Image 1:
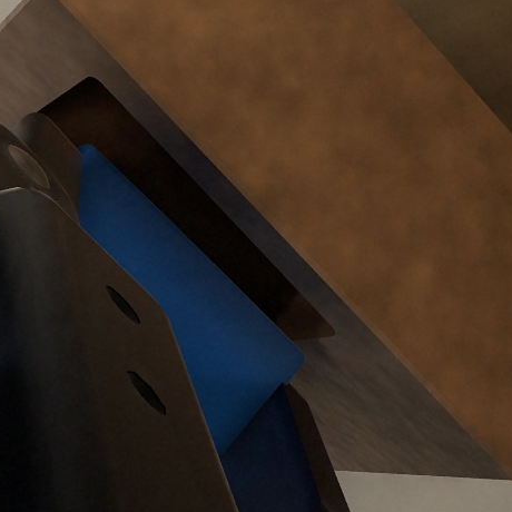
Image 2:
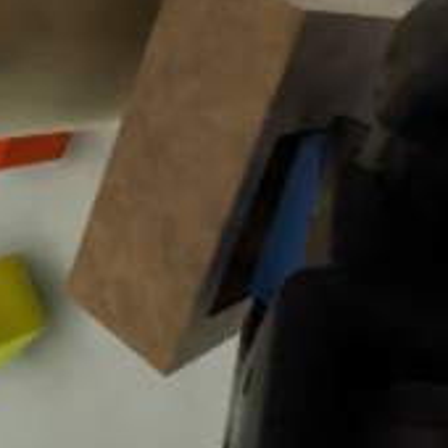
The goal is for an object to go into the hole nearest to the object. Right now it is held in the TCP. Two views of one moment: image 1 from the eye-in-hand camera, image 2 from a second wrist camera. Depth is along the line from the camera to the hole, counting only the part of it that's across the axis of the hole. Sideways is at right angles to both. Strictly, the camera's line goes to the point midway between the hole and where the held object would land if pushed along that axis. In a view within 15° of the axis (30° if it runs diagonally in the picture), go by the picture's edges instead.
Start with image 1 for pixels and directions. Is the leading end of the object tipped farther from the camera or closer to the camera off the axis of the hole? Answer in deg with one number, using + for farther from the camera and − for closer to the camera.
3
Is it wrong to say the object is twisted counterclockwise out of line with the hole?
No
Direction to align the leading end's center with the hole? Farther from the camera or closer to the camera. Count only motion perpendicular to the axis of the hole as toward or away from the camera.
Closer
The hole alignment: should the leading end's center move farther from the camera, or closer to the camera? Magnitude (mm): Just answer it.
Closer, 4 mm
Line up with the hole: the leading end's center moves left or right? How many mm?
Left, 3 mm
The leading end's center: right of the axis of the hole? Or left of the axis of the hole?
Right
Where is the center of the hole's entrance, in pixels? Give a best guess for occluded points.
x=178, y=222
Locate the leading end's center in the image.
x=173, y=263
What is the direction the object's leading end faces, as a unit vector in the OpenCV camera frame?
[0.61, -0.68, 0.41]
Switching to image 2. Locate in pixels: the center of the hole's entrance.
x=271, y=219
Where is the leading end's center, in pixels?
x=297, y=205
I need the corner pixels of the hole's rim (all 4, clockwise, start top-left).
x=276, y=136, x=332, y=125, x=267, y=288, x=205, y=321
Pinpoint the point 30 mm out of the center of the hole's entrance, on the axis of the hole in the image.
x=411, y=308
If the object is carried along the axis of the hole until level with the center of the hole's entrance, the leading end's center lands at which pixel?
x=287, y=199
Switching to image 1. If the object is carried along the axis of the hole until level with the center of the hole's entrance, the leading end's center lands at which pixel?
x=186, y=248
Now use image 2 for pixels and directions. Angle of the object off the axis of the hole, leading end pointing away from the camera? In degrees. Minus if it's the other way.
3
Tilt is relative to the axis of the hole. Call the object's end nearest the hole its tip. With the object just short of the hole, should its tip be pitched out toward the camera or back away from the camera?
Out toward the camera
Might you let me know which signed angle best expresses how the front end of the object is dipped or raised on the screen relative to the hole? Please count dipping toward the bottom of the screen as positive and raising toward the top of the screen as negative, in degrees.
-2°
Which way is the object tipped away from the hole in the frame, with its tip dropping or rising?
rising
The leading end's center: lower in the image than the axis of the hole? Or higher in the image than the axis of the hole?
Higher
